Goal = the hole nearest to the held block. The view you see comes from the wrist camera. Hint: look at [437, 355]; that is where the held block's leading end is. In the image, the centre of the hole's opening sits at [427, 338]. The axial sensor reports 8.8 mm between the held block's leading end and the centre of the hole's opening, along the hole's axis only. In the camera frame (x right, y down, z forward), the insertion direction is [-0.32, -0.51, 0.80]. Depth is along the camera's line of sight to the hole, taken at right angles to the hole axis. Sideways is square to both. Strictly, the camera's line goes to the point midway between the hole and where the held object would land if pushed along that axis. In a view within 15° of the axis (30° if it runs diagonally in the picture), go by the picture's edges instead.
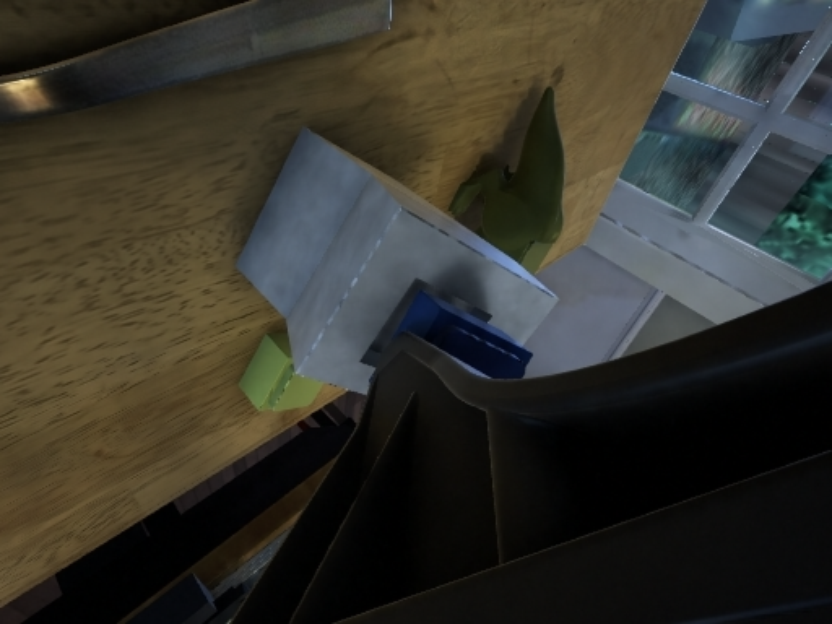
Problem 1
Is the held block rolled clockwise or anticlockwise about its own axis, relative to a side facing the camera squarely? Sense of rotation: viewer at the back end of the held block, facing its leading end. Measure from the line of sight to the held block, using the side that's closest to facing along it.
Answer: Anticlockwise
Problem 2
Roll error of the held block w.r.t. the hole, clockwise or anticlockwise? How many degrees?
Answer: 0°
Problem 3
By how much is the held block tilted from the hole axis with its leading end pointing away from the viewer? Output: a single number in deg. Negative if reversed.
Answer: 13
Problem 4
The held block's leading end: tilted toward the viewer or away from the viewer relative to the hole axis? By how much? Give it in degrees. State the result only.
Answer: Away, 13°
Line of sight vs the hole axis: 40°
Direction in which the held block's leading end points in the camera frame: [-0.27, -0.30, 0.92]
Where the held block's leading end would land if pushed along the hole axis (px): [427, 339]
